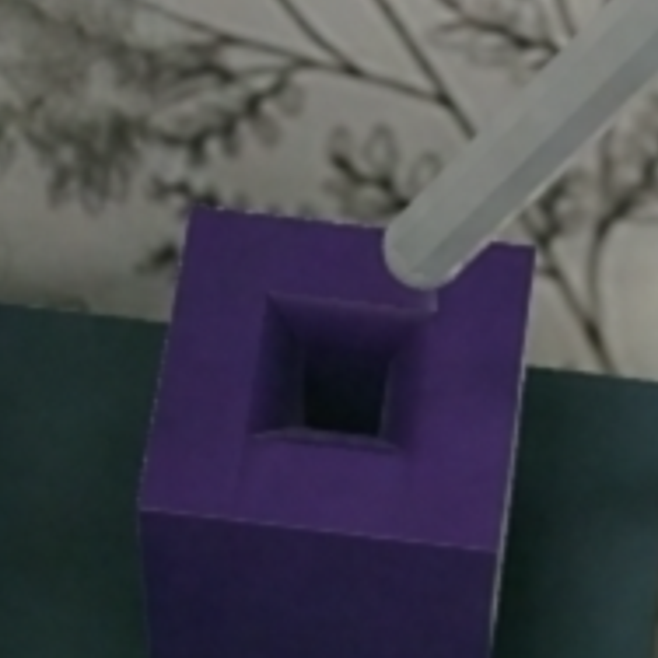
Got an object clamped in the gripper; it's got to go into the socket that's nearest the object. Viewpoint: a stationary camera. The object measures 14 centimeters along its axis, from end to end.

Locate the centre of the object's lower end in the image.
x=408, y=263
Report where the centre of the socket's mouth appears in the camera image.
x=341, y=373
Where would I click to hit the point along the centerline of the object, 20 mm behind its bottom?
x=537, y=137
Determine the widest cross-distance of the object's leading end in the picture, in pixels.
73
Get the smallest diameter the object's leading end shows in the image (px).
60
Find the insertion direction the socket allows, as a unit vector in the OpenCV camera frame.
[-0.06, 0.47, 0.88]
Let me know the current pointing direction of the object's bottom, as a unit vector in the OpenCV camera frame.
[-0.43, 0.34, 0.84]
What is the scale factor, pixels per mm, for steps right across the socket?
13.8
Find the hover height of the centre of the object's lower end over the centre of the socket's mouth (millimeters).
25.4
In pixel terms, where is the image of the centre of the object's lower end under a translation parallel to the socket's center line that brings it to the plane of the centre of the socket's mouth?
x=399, y=447
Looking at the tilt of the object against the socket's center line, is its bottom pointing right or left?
left
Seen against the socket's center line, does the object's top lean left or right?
right
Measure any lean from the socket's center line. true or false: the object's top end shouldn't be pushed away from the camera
false
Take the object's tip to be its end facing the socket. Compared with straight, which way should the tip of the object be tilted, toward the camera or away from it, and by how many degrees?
Toward the camera, 5.7°
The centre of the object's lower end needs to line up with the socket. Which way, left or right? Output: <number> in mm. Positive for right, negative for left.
-4.4
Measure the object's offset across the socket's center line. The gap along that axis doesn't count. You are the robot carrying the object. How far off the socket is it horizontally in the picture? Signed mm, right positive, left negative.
+4.4 mm
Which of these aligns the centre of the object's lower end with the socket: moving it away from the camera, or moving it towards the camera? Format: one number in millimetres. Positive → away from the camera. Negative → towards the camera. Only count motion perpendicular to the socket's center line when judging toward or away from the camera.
6.0
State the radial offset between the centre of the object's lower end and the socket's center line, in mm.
7.4
